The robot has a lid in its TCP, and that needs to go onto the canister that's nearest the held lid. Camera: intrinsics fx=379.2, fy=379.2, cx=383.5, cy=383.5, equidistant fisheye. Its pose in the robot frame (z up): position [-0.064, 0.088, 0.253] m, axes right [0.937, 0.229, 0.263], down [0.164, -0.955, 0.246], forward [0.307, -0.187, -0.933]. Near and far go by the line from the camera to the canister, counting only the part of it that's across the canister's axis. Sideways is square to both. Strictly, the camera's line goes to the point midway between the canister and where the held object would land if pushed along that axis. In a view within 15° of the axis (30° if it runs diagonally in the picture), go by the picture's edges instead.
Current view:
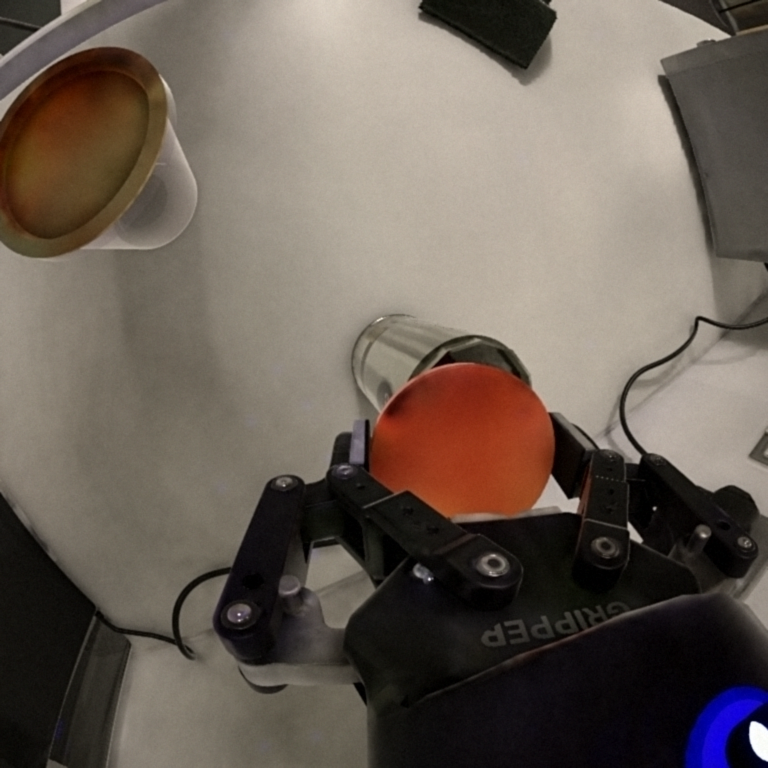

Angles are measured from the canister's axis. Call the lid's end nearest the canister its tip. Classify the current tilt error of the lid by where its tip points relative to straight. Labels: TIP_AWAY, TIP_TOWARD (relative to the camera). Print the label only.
TIP_AWAY

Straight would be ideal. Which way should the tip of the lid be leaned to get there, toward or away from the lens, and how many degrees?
Toward the lens, 15°

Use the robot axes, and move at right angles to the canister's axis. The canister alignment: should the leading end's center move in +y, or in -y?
+y

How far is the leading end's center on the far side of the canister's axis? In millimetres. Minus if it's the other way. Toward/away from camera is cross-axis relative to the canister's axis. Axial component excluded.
-10.2

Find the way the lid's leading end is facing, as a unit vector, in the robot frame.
[0.26, -0.05, -0.96]

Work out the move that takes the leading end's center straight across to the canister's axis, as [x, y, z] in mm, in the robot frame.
[17.4, 12.8, 0.0]

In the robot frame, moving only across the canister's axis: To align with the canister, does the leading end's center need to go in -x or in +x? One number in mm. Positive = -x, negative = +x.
-17.4
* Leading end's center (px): [461, 454]
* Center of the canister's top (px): [476, 412]
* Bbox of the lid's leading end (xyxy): [369, 362, 544, 533]
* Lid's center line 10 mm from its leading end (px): [466, 462]
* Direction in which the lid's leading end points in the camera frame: [-0.02, -0.15, 0.99]

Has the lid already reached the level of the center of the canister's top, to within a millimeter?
No
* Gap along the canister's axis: 24.5 mm
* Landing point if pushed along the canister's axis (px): [438, 433]
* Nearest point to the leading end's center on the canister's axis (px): [503, 430]
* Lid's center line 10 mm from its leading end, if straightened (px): [472, 464]
